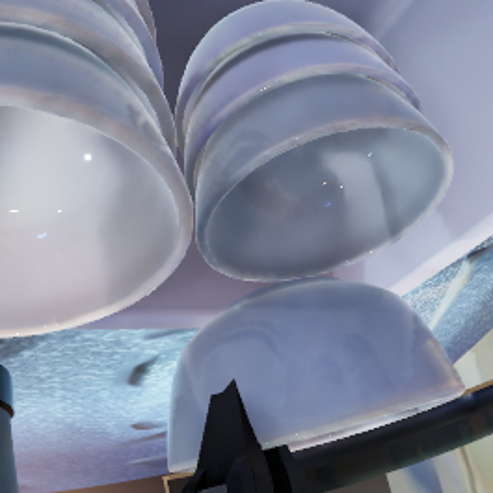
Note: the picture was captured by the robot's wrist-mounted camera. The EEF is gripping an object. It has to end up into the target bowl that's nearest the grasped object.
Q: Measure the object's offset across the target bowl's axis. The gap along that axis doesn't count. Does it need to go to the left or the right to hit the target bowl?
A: right
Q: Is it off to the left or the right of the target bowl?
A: left
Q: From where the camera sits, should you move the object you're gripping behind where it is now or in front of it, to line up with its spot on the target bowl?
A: In front
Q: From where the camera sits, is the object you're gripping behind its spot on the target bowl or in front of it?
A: Behind
